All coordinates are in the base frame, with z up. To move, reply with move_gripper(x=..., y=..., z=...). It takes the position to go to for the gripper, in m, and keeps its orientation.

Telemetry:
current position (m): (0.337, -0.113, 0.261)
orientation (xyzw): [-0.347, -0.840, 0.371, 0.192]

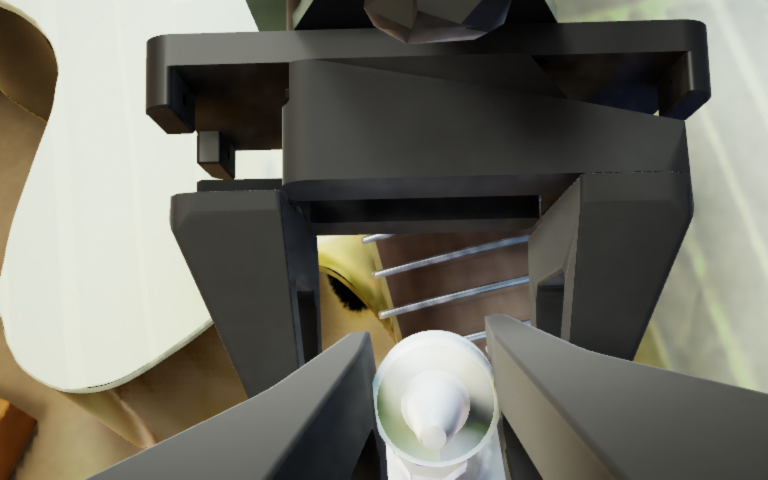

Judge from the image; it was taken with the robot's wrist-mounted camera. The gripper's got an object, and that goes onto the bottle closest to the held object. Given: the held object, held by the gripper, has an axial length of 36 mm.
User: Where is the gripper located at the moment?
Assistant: (0.337, -0.113, 0.261)
